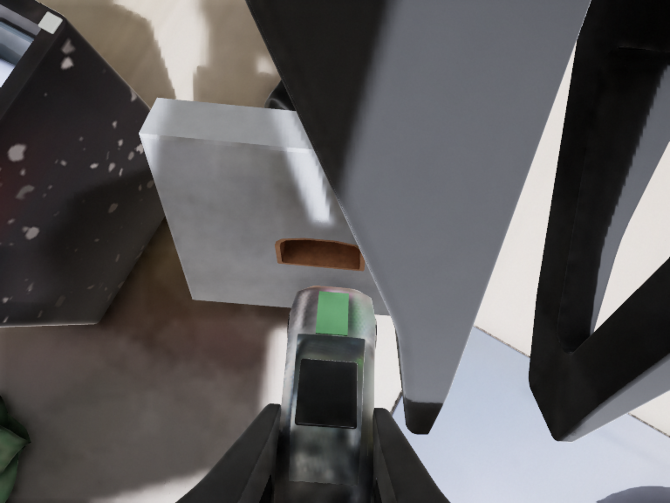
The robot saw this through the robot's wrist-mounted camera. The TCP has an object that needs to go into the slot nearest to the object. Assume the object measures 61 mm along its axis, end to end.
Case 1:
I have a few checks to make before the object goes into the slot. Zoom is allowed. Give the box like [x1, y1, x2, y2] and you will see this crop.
[190, 133, 560, 503]
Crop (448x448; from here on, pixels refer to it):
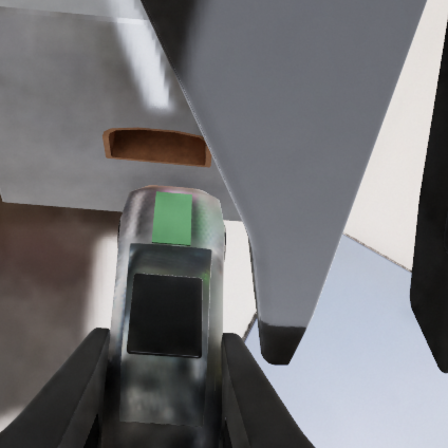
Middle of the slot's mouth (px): (158, 146)
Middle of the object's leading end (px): (174, 190)
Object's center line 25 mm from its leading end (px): (169, 288)
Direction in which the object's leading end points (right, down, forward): [0.05, -0.77, 0.64]
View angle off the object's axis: 56°
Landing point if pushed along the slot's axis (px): (177, 147)

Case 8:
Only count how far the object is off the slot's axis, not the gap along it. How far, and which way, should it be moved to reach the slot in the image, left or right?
4.8 mm left

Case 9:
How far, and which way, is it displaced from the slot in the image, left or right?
4.8 mm right

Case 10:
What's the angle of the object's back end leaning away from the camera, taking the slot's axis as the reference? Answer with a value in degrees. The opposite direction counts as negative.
-1

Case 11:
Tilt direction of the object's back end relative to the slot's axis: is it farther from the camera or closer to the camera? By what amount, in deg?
1° closer
